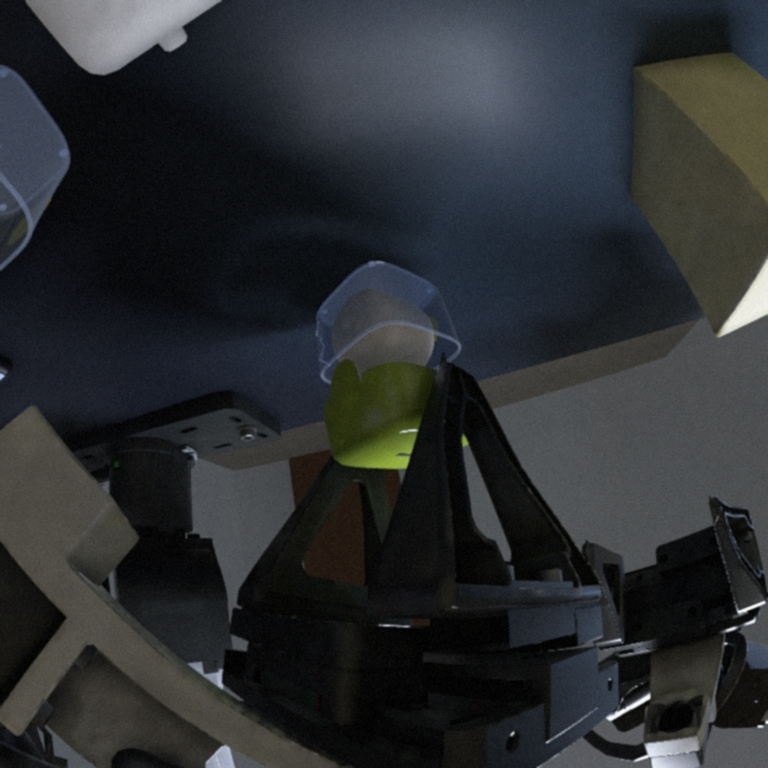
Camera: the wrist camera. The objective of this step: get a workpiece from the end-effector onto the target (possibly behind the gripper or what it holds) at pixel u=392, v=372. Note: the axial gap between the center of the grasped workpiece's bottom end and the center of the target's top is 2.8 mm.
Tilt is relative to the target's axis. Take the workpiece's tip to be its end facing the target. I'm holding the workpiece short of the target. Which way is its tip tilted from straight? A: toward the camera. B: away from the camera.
B

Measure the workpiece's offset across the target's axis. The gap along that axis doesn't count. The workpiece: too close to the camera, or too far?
Too close

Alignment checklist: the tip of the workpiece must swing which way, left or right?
left
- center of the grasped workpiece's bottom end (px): [392, 374]
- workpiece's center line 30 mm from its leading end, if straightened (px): [410, 453]
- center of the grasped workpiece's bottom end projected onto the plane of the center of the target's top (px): [390, 368]
